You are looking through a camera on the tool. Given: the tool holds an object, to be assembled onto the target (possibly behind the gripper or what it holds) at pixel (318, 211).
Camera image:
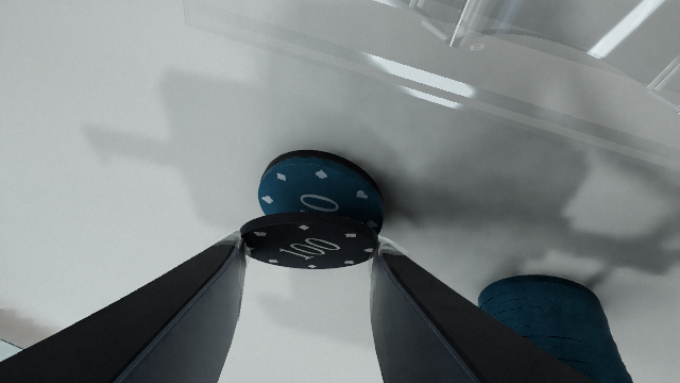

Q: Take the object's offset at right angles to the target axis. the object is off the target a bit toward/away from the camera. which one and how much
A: toward, 1.6 mm
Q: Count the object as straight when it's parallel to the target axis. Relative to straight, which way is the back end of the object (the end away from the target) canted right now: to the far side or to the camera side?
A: Far side
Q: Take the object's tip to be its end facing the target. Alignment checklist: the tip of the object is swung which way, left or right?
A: left
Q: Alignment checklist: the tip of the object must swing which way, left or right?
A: right
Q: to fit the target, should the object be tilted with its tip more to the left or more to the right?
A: right
